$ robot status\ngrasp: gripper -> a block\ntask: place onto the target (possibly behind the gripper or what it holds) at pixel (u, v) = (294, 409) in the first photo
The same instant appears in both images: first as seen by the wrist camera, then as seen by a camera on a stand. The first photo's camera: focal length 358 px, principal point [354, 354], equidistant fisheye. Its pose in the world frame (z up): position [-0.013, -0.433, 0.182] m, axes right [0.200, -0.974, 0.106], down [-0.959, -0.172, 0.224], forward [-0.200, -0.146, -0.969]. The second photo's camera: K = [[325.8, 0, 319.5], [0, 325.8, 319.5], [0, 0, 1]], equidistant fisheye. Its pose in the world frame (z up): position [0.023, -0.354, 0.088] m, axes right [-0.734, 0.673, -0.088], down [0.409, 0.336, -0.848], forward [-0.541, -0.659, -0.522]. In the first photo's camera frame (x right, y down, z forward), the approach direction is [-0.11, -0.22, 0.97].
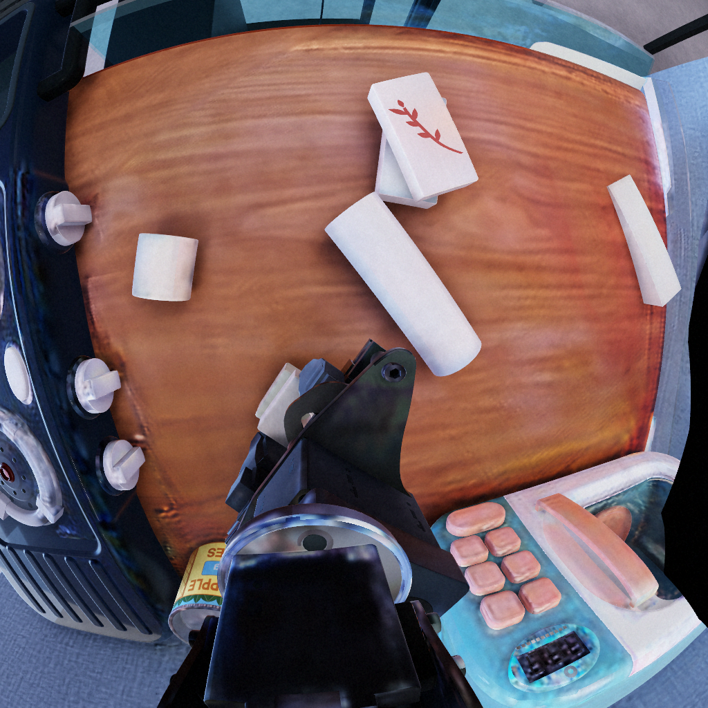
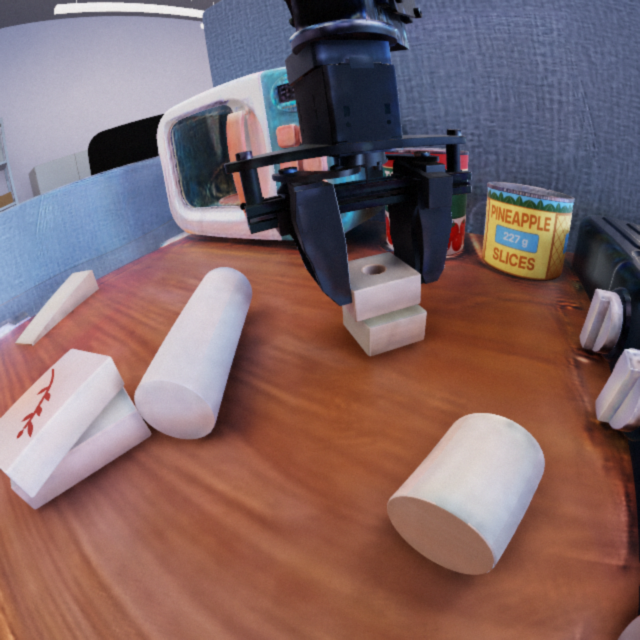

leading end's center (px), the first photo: [302, 410]
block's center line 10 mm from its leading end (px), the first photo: [302, 417]
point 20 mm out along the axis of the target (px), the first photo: [292, 425]
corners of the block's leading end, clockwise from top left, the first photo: [296, 368], [345, 402], [308, 449], [259, 417]
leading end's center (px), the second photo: [375, 297]
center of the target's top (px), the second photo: [383, 303]
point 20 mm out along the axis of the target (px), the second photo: [383, 263]
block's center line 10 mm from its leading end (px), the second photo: [374, 278]
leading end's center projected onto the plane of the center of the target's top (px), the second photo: [375, 301]
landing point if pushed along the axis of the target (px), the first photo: [302, 408]
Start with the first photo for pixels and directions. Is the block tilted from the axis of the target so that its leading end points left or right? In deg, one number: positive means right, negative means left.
-1.1
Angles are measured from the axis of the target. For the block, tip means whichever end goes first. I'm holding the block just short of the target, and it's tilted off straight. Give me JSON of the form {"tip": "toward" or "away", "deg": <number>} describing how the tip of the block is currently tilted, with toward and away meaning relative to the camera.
{"tip": "away", "deg": 3.0}
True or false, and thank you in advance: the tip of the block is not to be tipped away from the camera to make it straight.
True
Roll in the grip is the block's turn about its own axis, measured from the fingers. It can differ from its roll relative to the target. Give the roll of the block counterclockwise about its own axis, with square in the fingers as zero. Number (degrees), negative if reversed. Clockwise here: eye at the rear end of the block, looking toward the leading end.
-0.9
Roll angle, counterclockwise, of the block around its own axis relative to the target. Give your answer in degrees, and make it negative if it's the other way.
-2.5
